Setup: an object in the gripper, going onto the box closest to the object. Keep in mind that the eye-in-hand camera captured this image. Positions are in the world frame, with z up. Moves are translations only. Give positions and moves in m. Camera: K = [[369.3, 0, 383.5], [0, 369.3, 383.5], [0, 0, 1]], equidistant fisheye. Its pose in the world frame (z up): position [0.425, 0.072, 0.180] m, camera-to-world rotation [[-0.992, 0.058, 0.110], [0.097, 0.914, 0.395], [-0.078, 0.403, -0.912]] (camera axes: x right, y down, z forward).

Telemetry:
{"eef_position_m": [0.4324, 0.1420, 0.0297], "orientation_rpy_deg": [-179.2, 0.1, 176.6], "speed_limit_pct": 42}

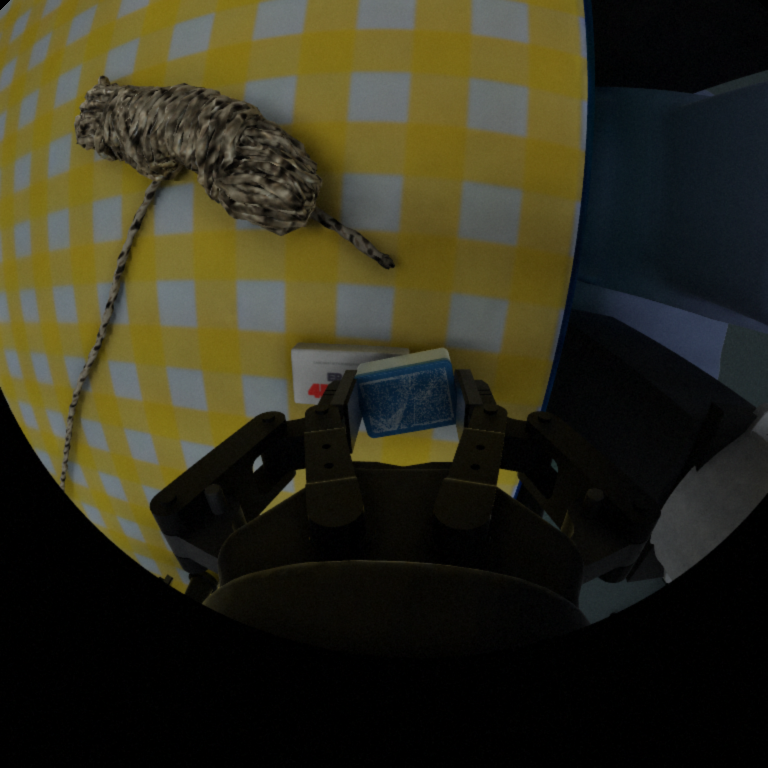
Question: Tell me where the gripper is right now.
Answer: [0.4324, 0.1420, 0.0297]
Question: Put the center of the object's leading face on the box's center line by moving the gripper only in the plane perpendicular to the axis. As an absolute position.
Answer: [0.4624, 0.1411, 0.0297]
